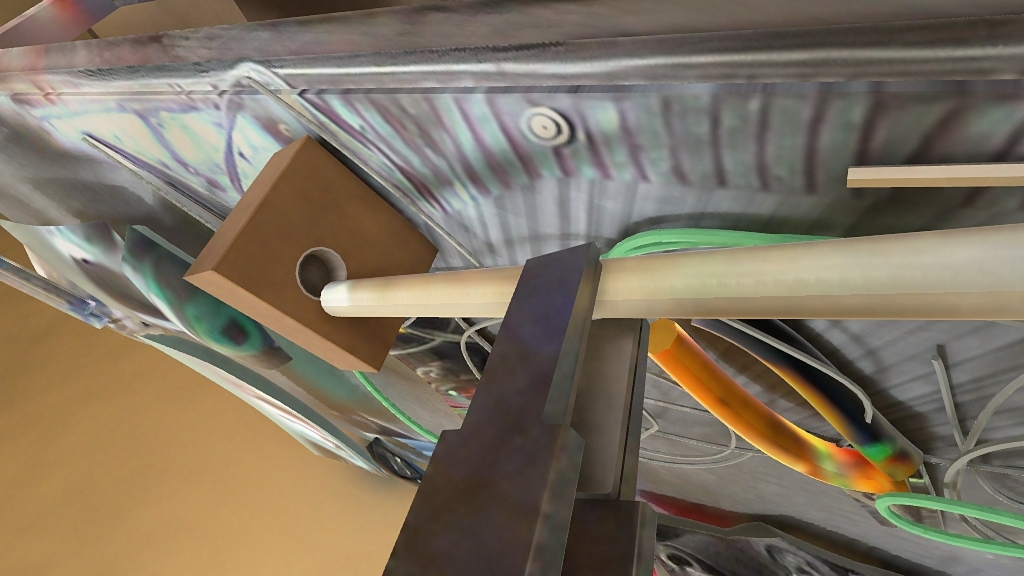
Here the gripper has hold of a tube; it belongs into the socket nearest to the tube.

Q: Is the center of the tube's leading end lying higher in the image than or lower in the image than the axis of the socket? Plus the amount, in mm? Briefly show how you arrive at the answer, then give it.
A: Leading end at [336, 298], socket at [322, 273]
Gap along the axis ≈ 2.2 mm
Pushed straight in, it lands at [333, 298]
Its miss has a component of 26.5 px toward the bottom of the picture
Scale that way ≈ 2.39 px/mm
Offset = 26.5 / 2.39 = 11.1 mm
So: 11.1 mm lower
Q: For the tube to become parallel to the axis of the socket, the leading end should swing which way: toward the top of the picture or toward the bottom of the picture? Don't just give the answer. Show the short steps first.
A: Leading end at [336, 298]
50 mm back along its center line: [408, 295]
If it were straight, that would be at [406, 291]
The difference has a component of 4.7 px toward the bottom of the picture
At about 2.82 px/mm, that's 4.7 / 2.82 = 1.7 mm
Its back end leans asin(1.7 / 50) = 2° that way, so its leading end points toward the top of the picture
So: Down
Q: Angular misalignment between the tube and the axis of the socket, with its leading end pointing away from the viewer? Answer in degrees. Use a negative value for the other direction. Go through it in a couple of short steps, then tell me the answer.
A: If it were straight, the tube would be seen about 28° from end-on
It's seen about 29° from end-on
Its back end leans 29 - 28 = 1° away from the viewer, so its leading end points toward the viewer
So: -1
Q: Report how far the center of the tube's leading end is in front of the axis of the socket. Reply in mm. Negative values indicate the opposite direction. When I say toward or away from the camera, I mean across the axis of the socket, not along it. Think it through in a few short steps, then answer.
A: Leading end at [336, 298], socket at [322, 273]
Gap along the axis ≈ 2.2 mm
Pushed straight in, it lands at [333, 298]
Its miss has a component of 7.4 px away from the viewer
Scale that way ≈ 2.23 px/mm
Offset = 7.4 / 2.23 = 3.3 mm
So: -3.3
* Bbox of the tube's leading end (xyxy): [319, 280, 352, 316]
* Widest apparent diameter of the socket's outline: 50 px
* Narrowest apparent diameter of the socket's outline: 46 px
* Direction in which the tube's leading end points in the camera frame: [-0.74, 0.03, 0.67]
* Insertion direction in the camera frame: [-0.73, 0.07, 0.68]
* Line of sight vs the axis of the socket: 27°
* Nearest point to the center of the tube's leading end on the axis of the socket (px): [324, 273]
